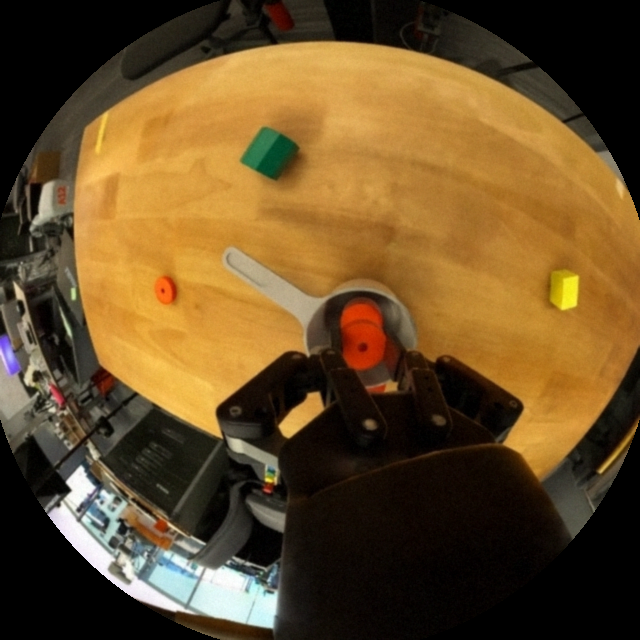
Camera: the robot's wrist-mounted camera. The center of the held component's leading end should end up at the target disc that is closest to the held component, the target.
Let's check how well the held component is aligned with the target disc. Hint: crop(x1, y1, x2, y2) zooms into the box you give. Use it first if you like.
crop(300, 280, 400, 380)
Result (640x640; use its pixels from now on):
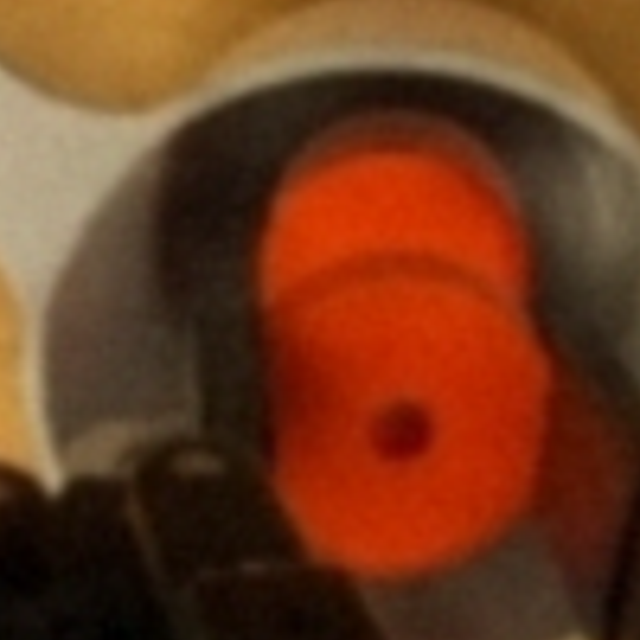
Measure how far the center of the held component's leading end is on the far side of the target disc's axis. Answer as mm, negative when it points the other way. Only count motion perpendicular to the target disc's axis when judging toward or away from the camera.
0.0
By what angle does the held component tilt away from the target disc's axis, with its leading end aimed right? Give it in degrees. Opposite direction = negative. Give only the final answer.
-10
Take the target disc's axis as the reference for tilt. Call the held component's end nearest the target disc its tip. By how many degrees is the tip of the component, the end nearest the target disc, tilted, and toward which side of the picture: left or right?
10° to the left
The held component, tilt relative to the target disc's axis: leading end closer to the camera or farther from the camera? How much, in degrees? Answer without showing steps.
2 deg farther
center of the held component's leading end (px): (386, 395)
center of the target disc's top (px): (394, 279)
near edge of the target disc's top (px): (404, 149)
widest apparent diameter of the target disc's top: 271 px
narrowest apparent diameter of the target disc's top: 250 px
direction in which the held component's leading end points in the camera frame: [0.02, -0.36, 0.93]
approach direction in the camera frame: [0.20, -0.38, 0.90]
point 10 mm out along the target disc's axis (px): (391, 309)
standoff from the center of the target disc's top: 34.1 mm
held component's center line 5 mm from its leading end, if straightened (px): (385, 416)
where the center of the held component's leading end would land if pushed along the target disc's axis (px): (397, 280)
